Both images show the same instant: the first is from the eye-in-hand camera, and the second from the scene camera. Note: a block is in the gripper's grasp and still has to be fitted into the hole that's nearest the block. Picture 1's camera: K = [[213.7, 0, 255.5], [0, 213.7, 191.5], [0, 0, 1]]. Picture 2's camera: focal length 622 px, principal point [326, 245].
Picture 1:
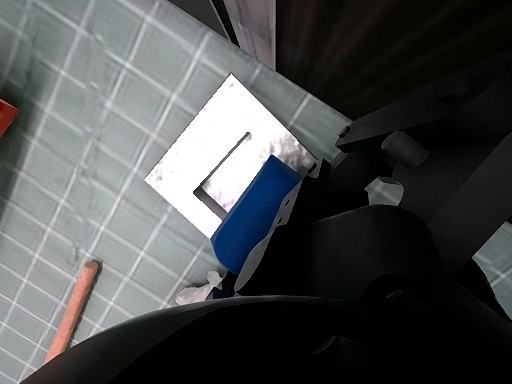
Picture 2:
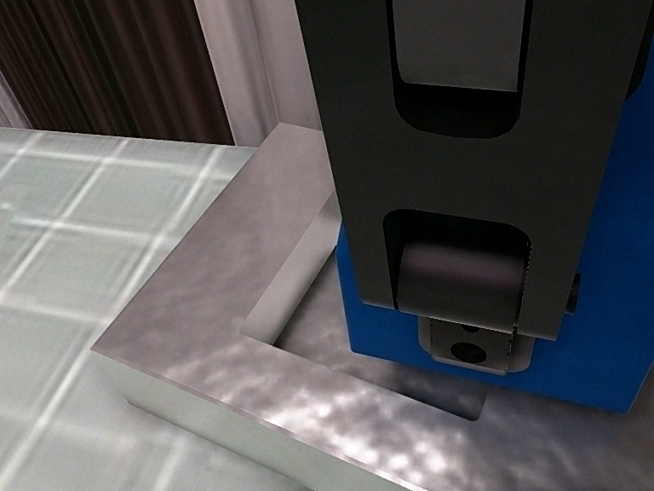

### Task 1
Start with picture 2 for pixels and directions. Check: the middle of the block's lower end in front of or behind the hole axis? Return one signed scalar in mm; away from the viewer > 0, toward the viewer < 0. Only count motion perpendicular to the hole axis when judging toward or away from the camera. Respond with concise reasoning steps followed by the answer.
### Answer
Picture 2: leading end at [500, 277], hole at [397, 278]
Picture 1: leading end at [279, 213], hole at [249, 192]
Let g be the gap along the axis, d the offset away from picture 2's camera, and s the offset to the right in picture 2
s ≈ 27.2 mm
In picture 2 it looks -1.0 mm out along the axis: 0.63 g + 0.77 d - 0.1 s = -1.0
In picture 1 it looks 3.1 mm out along the axis: 0.24 g - 0.97 d - 0.02 s = 3.1
Solving: g = 5.6 mm, d = -2.4 mm
Answer: -2.4

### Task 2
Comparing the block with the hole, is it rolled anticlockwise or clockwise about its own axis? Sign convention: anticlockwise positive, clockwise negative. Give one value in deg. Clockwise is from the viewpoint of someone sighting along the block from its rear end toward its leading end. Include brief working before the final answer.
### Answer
Across its leading end, its midline runs from [383, 256] to [633, 300]
Matched to the hole, that would run from [388, 245] to [631, 313]
So it's rolled about 8° anticlockwise
Answer: 8

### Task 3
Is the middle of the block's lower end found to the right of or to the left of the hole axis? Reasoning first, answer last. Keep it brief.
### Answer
Leading end at [500, 277], hole at [397, 278]
Gap along the axis ≈ 5.5 mm
Pushed straight in, it lands at [499, 290]
Its miss has a component of 101.7 px to the right
Scale that way ≈ 3.73 px/mm
Offset = 101.7 / 3.73 = 27.3 mm
Answer: Right

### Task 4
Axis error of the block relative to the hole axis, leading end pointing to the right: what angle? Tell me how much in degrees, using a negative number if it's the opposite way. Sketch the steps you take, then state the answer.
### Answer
Leading end at [500, 277]
10 mm back along its center line: [504, 251]
If it were straight, that would be at [504, 251]
The difference has a component of 0.1 px to the left
At about 4.16 px/mm, that's 0.1 / 4.16 = 0.0 mm
Its rear end leans asin(0.0 / 10) = 0° that way
Answer: 0

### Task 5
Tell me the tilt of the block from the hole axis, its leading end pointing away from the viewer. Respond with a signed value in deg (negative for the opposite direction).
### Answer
0
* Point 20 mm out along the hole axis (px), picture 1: [246, 198]
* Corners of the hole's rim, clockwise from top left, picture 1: [248, 130], [311, 192], [251, 248], [191, 192]
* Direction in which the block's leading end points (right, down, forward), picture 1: [0.09, -0.21, 0.97]
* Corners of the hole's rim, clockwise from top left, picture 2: [342, 177], [547, 227], [476, 423], [236, 332]
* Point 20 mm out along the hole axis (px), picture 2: [395, 228]
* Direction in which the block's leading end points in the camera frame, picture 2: [0.12, 0.67, 0.73]
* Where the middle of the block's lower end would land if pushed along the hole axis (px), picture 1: [279, 210]
